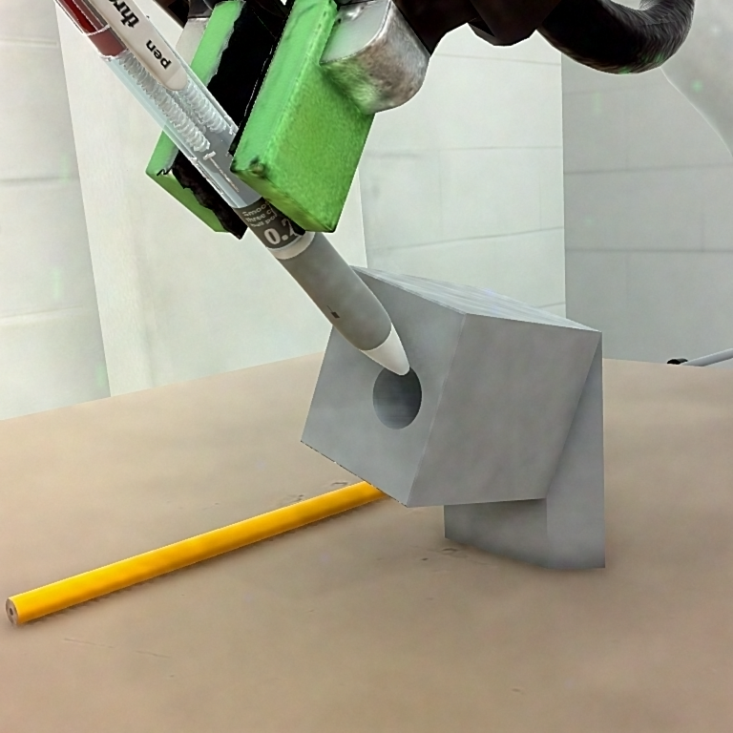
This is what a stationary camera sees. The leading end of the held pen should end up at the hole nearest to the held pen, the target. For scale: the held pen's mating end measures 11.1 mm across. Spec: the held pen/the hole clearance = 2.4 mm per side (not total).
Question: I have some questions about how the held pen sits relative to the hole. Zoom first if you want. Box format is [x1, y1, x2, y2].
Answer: [270, 230, 490, 450]
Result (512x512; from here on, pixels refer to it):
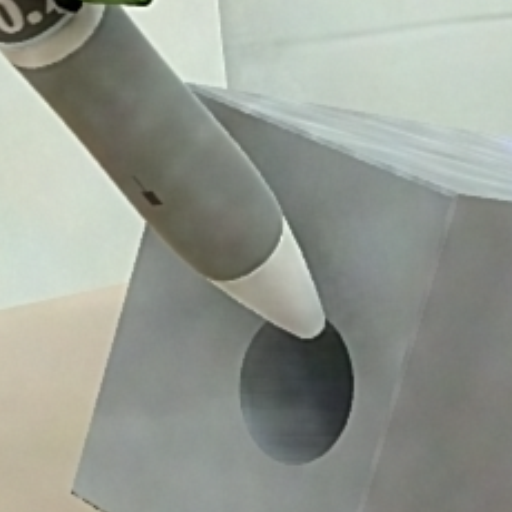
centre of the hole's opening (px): [295, 386]
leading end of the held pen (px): [311, 325]
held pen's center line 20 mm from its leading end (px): [218, 215]
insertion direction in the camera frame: [0.70, 0.05, 0.71]
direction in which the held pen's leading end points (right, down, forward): [0.46, 0.52, 0.72]
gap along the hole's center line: 2.4 mm
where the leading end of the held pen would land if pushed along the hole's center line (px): [327, 326]
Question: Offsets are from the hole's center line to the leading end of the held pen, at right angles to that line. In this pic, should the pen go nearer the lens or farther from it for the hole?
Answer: Farther
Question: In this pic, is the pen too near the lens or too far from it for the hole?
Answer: Too near
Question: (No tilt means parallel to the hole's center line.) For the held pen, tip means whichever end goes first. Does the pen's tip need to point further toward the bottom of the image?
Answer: No
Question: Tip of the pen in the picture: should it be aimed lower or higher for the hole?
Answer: higher
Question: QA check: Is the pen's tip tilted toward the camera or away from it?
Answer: The tip is tilted 10° away from the camera.
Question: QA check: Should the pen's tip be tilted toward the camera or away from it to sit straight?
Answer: The tip should be tilted 10° toward the camera.
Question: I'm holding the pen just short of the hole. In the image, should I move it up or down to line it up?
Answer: down
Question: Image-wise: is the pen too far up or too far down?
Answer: Too far up
